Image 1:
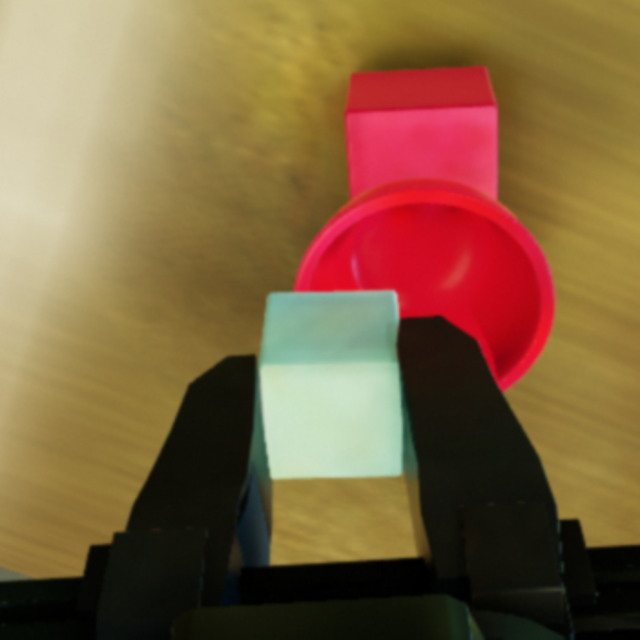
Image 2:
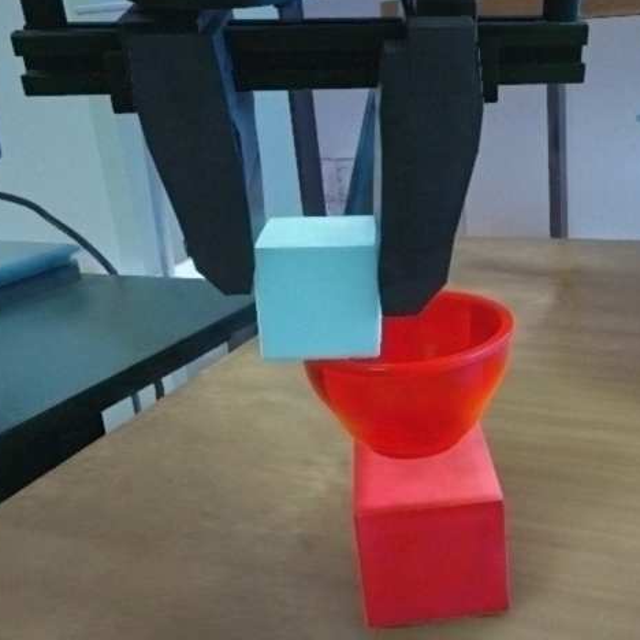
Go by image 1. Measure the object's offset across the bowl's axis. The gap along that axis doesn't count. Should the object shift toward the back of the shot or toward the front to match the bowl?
Toward the front
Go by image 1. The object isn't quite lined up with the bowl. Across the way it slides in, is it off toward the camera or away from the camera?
away
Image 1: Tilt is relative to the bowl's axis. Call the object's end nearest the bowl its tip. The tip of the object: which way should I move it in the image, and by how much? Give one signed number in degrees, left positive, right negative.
-3°
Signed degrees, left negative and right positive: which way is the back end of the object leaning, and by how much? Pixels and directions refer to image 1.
+3°
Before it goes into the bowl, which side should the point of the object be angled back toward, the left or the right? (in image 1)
It should be angled back toward the right.
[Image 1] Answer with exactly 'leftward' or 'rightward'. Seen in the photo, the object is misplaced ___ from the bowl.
leftward
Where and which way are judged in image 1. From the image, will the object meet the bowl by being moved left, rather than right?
No
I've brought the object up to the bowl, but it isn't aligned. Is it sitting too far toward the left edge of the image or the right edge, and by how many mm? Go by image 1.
The left edge, 16.1 mm
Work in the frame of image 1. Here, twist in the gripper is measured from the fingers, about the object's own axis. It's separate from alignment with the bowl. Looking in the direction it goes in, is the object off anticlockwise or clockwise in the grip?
clockwise
